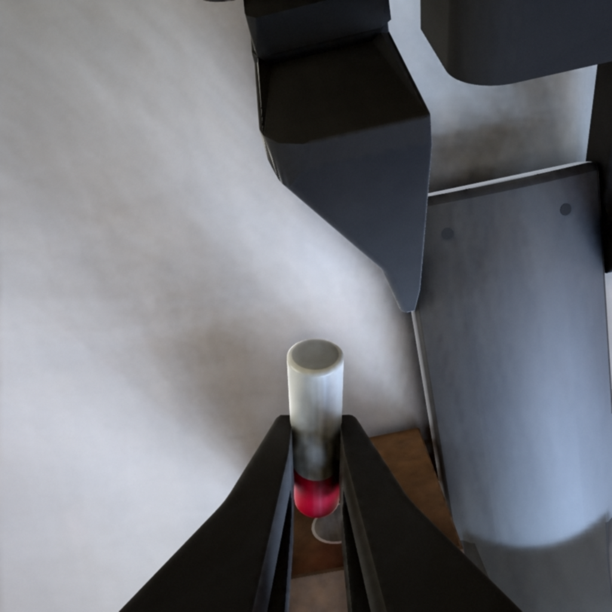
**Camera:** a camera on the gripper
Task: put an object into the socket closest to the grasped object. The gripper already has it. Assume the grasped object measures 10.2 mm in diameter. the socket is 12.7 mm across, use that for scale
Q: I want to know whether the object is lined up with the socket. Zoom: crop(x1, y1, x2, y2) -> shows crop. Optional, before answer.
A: crop(200, 320, 460, 580)
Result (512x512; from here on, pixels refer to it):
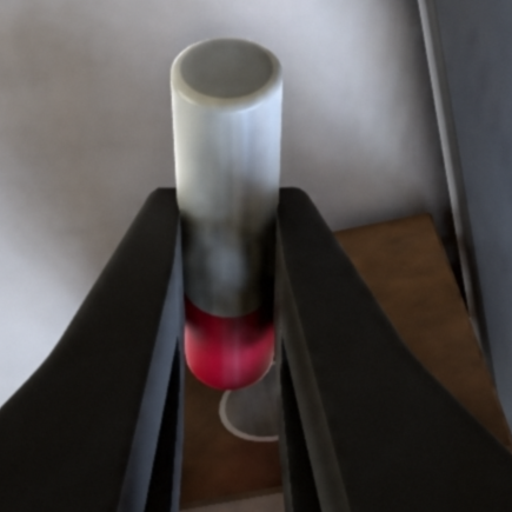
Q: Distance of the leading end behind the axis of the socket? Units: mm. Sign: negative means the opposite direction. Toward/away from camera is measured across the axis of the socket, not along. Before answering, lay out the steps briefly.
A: Leading end at (229, 358), socket at (277, 398)
Gap along the axis ≈ 6.5 mm
Pushed straight in, it lands at (242, 404)
Its miss has a component of 3.6 px away from the viewer
Scale that way ≈ 5.48 px/mm
Offset = 3.6 / 5.48 = 0.7 mm
Answer: 0.7
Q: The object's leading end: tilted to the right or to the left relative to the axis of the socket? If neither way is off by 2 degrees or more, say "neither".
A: left
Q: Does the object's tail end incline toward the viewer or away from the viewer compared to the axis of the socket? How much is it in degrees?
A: 23 degrees toward
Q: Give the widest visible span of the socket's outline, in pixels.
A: 108
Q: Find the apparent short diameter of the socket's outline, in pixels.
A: 70
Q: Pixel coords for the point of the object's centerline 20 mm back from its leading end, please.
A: (228, 244)
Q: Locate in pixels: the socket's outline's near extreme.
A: (287, 433)
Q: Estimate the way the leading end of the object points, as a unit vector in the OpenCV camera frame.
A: [0.02, 0.82, 0.56]
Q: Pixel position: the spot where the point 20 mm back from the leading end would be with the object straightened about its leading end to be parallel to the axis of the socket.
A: (187, 206)
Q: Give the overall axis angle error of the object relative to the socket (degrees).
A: 24
